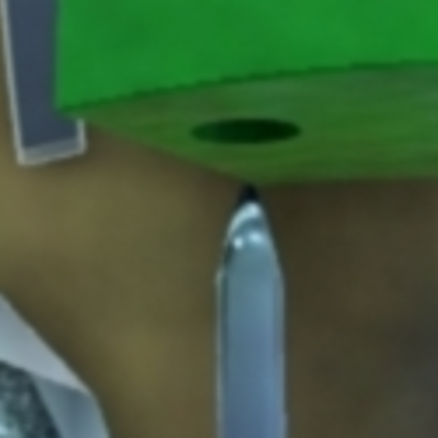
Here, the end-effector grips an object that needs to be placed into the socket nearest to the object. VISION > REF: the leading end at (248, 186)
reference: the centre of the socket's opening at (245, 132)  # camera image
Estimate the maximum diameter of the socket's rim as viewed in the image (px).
113 px

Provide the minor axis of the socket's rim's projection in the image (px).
25 px

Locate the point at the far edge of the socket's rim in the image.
(245, 143)

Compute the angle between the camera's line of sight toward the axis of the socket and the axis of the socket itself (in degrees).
77°

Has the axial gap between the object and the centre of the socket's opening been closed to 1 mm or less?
No

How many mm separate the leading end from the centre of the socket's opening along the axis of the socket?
7.3 mm

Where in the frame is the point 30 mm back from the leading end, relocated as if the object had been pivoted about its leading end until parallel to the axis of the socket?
(251, 427)

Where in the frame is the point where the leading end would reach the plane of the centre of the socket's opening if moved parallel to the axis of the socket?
(248, 129)

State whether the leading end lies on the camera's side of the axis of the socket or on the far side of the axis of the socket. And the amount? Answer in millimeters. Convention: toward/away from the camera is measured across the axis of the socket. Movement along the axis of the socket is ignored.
Camera's side, 1.6 mm

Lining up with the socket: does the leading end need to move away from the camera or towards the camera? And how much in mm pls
Away, 1.6 mm

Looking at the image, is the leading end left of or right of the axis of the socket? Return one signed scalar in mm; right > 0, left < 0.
0.3

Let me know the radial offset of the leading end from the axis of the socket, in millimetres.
1.7 mm
